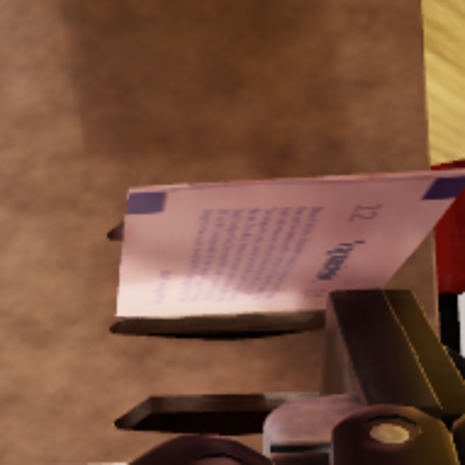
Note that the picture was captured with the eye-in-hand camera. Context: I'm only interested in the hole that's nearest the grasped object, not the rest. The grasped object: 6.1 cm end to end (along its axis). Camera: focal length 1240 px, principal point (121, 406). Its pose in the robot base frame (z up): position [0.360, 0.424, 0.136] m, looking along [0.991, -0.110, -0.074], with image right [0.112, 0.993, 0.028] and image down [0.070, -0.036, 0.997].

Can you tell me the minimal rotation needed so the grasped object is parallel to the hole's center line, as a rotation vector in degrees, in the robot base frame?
[0, 3, 2]
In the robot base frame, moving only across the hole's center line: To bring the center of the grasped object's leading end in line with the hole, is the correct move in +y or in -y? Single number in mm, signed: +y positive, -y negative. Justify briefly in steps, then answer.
Move right ≈ 0.4 mm, along [0.09, 1.00, 0.03]
Move down in the image ≈ 0.0 mm, along [0.00, -0.03, 1.00]
y: 0.4 × 1.0 + 0.0 × -0.03 = 0.4 mm
=> 0.4
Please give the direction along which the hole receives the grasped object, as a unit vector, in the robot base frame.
[1.00, -0.09, 0.00]
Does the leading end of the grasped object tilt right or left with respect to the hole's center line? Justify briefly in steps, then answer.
Leading end at (241, 312)
50 mm back along its center line: (290, 212)
If it were straight, that would be at (277, 238)
The difference has a component of 13.6 px right
At about 9.95 px/mm, that's 13.6 / 9.95 = 1.4 mm
Its back end leans asin(1.4 / 50) = 2° that way, so its leading end points left
=> Left
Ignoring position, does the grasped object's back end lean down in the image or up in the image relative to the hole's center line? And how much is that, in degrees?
Up, 3°
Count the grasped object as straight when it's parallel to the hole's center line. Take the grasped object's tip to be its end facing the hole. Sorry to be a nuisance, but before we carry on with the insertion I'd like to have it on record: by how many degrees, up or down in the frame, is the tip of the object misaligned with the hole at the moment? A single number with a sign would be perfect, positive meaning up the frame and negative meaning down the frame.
-3°
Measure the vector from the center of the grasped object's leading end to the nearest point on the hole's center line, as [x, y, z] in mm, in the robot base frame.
[0.0, 0.4, 0.0]
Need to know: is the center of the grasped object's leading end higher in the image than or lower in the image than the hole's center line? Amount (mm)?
0.0 mm
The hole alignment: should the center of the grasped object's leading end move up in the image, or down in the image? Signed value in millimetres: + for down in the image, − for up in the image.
0.0
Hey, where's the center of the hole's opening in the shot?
(241, 319)
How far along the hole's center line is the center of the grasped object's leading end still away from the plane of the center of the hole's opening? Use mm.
Can't tell exactly when looking along the axis: probably 0 to 15 mm. A side view would help.
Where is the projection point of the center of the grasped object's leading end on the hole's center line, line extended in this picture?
(244, 312)
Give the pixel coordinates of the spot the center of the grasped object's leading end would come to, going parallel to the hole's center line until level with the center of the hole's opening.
(238, 319)
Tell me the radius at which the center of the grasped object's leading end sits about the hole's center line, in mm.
0.4 mm
